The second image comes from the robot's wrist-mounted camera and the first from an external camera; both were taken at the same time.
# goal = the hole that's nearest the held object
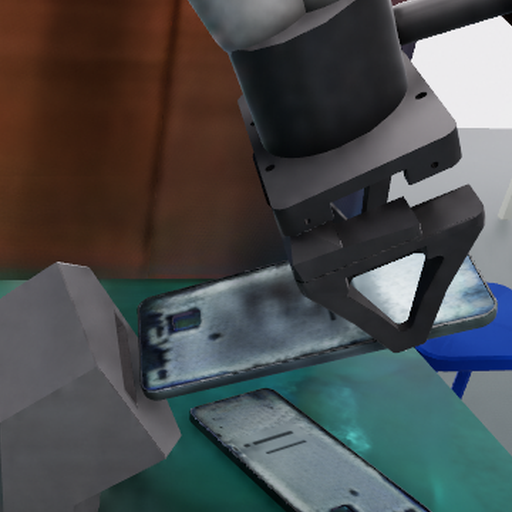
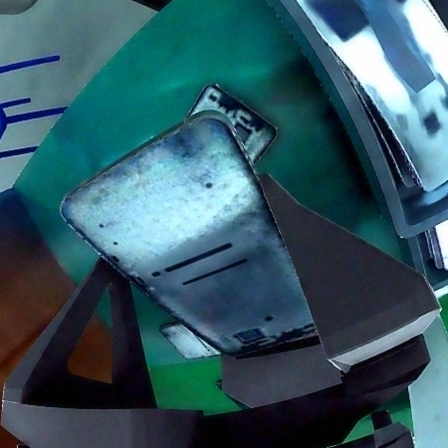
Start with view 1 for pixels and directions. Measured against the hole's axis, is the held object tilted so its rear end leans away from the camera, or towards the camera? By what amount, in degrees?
1° away
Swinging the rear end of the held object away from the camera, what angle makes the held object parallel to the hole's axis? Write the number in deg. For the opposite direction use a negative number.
-1
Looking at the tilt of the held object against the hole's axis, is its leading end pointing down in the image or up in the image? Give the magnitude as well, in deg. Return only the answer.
16° up
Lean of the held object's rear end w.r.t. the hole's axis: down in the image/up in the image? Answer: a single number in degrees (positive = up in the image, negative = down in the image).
-16
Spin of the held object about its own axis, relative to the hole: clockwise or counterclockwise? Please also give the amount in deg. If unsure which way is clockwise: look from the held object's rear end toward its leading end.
9° counterclockwise
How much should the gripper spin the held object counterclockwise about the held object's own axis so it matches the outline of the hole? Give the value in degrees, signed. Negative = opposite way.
-9
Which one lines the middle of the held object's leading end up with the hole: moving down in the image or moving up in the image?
Up
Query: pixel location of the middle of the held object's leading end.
[140, 349]
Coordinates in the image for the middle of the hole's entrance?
[125, 355]
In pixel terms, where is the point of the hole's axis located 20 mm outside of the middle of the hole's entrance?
[157, 336]
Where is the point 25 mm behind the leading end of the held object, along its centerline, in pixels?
[186, 338]
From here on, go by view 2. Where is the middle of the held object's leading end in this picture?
[276, 340]
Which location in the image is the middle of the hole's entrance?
[282, 344]
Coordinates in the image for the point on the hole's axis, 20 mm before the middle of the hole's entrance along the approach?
[271, 342]
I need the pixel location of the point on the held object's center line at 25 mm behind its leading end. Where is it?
[264, 328]
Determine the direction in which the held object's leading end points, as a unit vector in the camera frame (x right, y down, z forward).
[0.49, 0.69, 0.53]
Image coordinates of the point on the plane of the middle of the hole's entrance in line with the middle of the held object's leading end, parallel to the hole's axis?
[280, 341]
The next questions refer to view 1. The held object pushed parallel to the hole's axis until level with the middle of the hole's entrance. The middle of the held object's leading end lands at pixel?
[126, 357]
